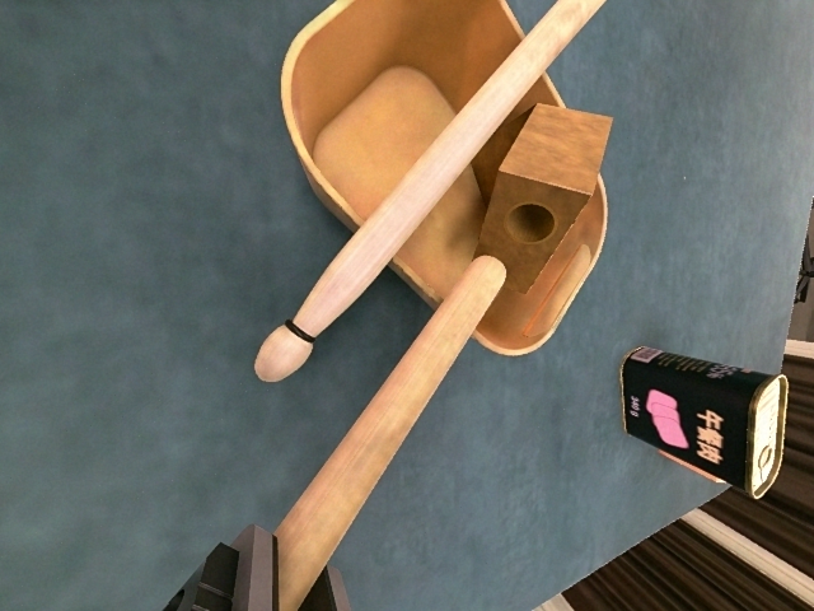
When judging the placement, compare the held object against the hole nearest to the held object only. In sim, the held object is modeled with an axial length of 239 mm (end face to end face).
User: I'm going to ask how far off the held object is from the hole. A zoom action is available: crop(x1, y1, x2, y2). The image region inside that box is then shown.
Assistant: crop(350, 140, 580, 370)
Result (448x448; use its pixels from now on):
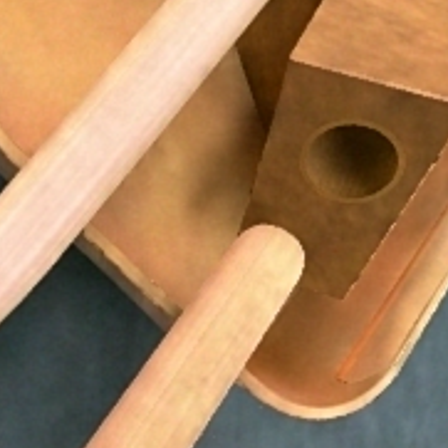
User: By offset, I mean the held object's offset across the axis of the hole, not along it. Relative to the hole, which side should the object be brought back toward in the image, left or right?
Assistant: Right
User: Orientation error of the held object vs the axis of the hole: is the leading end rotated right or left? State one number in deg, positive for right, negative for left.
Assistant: 7
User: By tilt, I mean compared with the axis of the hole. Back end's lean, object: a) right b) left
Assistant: b
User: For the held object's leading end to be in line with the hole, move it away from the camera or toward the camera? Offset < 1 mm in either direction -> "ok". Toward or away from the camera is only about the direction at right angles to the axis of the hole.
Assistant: Toward
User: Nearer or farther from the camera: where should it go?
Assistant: nearer
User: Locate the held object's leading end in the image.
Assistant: [275, 246]
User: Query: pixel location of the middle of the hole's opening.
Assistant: [349, 163]
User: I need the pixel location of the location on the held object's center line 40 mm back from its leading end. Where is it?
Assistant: [181, 384]
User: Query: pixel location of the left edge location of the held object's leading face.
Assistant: [247, 232]
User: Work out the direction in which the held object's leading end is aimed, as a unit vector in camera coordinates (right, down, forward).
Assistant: [0.57, -0.70, 0.42]
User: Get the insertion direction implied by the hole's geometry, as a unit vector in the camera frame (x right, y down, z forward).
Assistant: [0.47, -0.76, 0.45]
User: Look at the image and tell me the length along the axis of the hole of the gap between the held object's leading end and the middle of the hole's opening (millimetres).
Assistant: 13.0 mm
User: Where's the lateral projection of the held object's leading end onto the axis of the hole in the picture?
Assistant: [331, 206]
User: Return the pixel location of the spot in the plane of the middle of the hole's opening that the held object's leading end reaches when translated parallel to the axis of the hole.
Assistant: [294, 206]
